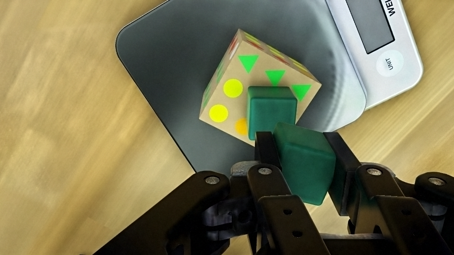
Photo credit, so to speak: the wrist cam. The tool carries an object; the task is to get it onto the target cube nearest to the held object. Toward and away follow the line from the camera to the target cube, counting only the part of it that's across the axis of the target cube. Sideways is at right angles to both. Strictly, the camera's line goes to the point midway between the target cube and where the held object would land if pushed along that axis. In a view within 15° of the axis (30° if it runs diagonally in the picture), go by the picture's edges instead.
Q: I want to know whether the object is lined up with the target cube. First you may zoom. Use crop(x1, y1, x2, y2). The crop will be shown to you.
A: crop(230, 40, 370, 180)
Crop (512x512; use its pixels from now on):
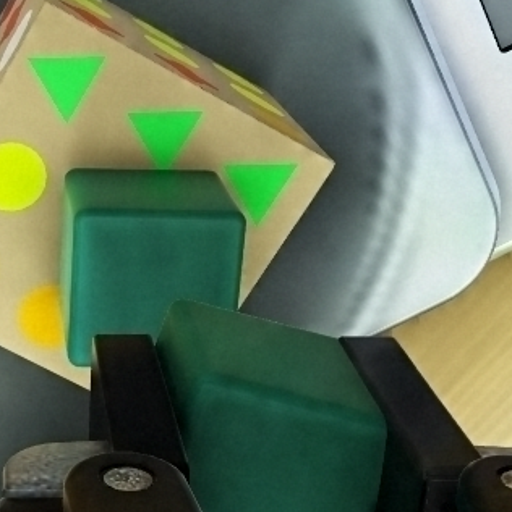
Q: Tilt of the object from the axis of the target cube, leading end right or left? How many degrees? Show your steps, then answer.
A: Leading end at (232, 401)
20 mm back along its center line: (260, 476)
If it were straight, that would be at (263, 475)
The difference has a component of 2.4 px left
At about 8.55 px/mm, that's 2.4 / 8.55 = 0.3 mm
Its rear end leans asin(0.3 / 20) = 1° that way, so its leading end points right
Answer: Right, 1°
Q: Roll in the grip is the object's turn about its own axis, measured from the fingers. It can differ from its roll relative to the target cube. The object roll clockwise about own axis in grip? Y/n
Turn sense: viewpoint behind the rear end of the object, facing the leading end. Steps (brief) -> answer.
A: Across its leading end, its midline runs from (140, 377) to (322, 424)
Square in the fingers, that would run from (135, 400) to (328, 401)
So it's rolled about 15° clockwise
Answer: Yes
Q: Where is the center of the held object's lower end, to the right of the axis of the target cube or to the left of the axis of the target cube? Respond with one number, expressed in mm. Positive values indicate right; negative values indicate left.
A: 4.6
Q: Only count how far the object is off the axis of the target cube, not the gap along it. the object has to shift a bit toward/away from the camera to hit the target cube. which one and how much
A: toward, 7.0 mm
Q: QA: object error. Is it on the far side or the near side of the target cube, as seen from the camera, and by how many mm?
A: Far side, 7.0 mm
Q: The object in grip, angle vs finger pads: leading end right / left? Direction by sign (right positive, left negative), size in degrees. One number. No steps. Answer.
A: 0
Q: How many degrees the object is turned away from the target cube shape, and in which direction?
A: 14° clockwise
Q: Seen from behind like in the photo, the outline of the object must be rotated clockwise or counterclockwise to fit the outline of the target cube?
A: counterclockwise
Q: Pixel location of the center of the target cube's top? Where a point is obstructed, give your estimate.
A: (156, 295)
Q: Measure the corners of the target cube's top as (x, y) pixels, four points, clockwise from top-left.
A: (76, 213), (248, 216), (232, 372), (68, 370)
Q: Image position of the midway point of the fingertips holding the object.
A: (239, 403)
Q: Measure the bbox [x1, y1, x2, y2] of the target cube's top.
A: [68, 213, 248, 372]
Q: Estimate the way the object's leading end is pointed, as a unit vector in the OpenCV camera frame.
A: [0.01, -0.39, 0.92]
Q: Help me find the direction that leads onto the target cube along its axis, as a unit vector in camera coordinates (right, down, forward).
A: [-0.01, -0.38, 0.92]
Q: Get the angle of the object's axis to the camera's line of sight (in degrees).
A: 28°
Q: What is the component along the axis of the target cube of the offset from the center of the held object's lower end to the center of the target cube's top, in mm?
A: 26.8 mm
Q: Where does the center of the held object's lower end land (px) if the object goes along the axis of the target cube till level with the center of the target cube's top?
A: (200, 323)
